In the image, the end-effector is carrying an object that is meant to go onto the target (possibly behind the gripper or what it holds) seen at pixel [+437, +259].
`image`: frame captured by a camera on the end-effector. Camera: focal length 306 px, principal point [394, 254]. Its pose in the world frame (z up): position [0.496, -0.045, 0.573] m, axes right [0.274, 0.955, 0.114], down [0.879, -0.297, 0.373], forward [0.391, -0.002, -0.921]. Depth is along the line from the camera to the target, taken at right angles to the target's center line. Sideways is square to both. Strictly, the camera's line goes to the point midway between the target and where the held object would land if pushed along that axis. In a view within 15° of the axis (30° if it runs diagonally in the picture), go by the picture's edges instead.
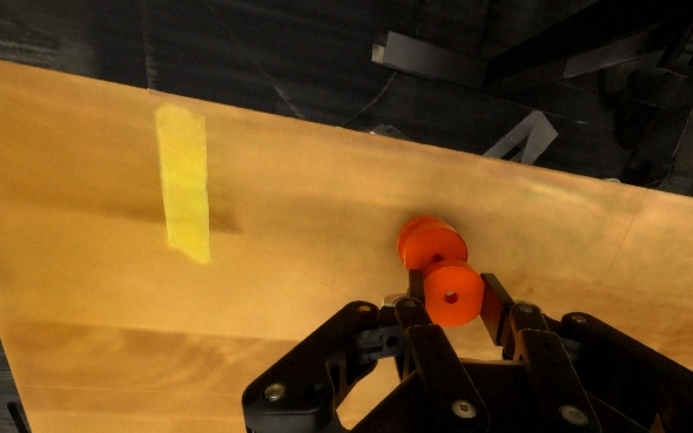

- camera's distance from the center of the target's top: 17.7 cm

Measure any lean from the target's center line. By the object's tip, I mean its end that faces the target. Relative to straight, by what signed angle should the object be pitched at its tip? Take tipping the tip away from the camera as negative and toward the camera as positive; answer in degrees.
+6.0°
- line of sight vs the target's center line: 27.1 degrees
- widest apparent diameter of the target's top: 64 px
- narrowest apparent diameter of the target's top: 57 px

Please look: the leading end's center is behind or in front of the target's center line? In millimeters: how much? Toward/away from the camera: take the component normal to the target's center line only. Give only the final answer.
14.9 mm behind

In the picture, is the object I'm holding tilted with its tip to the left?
No

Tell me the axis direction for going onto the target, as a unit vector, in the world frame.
[0.00, 0.00, -1.00]
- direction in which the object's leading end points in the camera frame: [0.03, -0.35, 0.94]

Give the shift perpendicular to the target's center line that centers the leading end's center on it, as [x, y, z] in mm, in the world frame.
[-15.1, -1.0, 0.0]
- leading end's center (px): [449, 289]

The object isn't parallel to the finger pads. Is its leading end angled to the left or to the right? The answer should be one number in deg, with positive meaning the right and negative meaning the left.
0.6
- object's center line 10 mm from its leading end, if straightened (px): [454, 298]
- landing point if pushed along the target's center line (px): [444, 280]
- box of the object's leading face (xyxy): [416, 258, 482, 317]
